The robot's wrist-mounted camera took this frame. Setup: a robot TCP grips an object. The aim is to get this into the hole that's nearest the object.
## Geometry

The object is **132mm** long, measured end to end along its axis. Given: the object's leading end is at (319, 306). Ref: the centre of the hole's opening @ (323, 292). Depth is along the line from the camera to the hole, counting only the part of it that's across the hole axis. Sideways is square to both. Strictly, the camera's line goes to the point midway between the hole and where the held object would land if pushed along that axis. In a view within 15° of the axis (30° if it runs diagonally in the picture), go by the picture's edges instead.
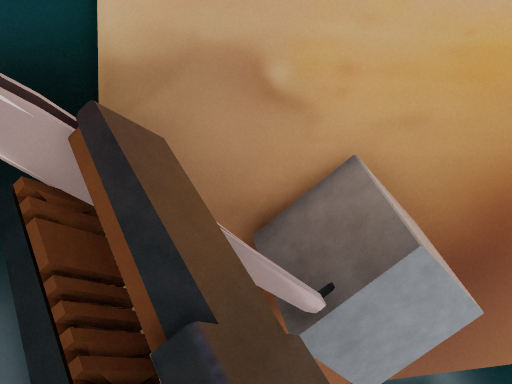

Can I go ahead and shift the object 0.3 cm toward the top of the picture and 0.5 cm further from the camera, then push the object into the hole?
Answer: Not yet. Tilt the object's back end 4° toward the top of the picture and 5° further from the camera, pivoting on its leading end. Then make that move, and slide it straight in.
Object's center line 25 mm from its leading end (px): (255, 268)
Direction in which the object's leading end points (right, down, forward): [0.61, 0.46, 0.65]
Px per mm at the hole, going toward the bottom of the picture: 4.0
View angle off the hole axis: 43°
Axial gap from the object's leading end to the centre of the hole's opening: 0.4 cm
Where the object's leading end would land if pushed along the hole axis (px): (327, 313)
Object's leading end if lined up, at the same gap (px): (315, 286)
